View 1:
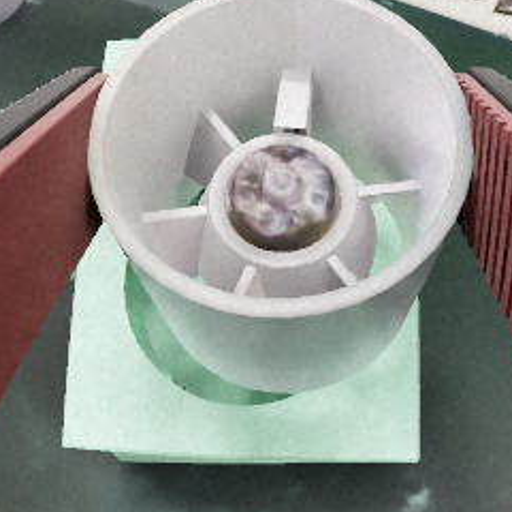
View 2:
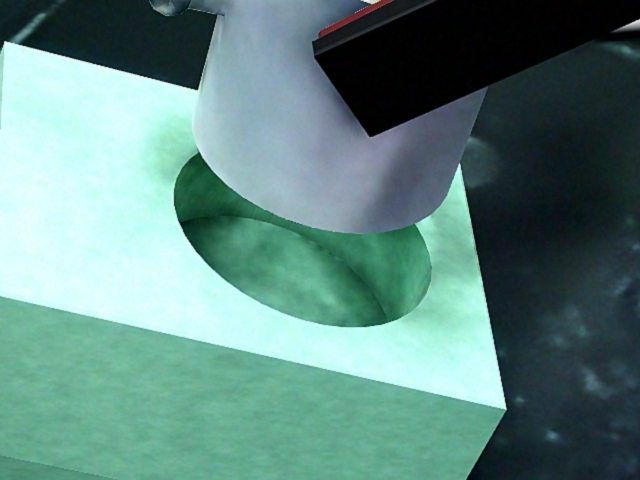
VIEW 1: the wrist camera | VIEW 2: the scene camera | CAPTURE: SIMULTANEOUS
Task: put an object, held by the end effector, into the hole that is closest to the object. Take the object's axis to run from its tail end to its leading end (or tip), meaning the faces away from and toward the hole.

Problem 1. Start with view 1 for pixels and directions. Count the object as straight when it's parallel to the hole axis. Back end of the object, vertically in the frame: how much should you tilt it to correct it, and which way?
6°, down
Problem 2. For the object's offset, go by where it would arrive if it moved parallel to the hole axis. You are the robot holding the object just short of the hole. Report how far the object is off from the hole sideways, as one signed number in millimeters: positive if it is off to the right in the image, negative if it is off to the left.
+9.9 mm
